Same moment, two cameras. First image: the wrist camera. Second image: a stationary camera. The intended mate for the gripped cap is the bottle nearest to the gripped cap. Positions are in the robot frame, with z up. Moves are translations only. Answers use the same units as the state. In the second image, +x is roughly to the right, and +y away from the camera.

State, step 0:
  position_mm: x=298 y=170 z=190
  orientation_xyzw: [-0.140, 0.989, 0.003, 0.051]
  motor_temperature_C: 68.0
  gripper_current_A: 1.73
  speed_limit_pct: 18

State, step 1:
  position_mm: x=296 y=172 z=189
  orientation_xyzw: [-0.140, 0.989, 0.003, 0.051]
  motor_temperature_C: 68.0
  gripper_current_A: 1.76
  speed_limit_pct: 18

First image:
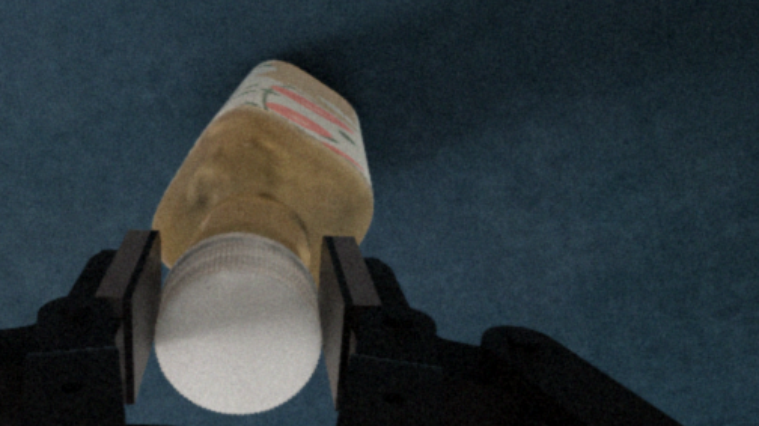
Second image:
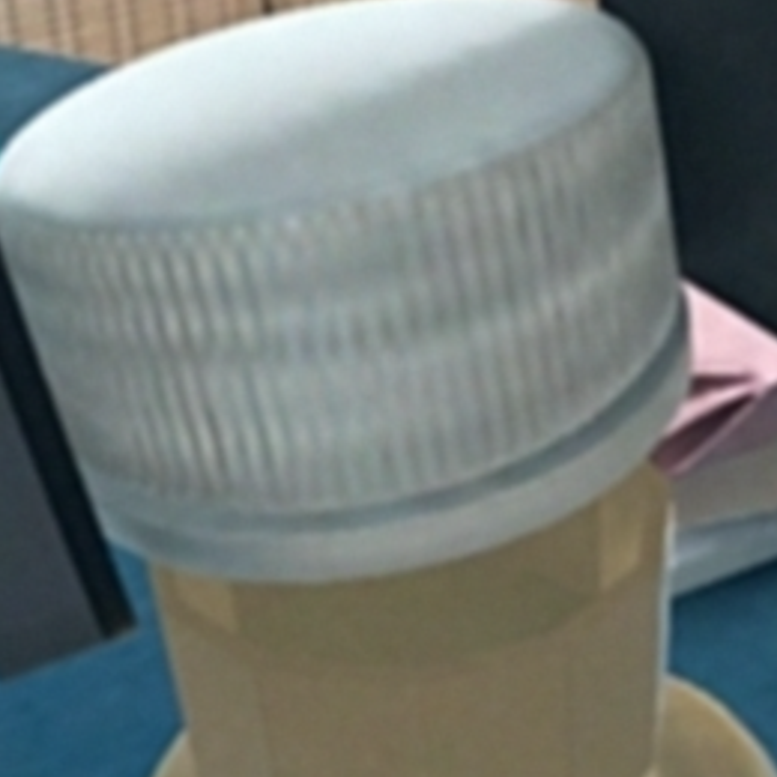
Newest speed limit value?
18%

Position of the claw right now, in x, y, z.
x=296 y=172 z=189

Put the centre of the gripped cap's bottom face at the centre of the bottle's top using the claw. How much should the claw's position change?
x=1 y=-3 z=-7
